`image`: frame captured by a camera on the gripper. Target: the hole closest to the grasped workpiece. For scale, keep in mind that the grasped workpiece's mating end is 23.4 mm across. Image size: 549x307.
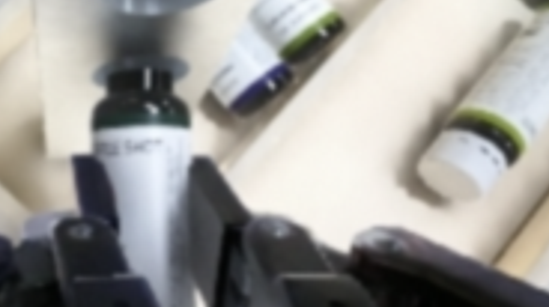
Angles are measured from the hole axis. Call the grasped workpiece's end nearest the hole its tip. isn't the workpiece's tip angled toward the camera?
yes
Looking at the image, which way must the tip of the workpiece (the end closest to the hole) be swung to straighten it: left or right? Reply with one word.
left
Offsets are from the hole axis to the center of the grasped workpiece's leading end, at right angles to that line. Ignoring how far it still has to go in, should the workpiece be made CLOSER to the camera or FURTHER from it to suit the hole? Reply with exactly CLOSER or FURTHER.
FURTHER
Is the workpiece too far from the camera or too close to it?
Too close to the camera, by 3 mm.
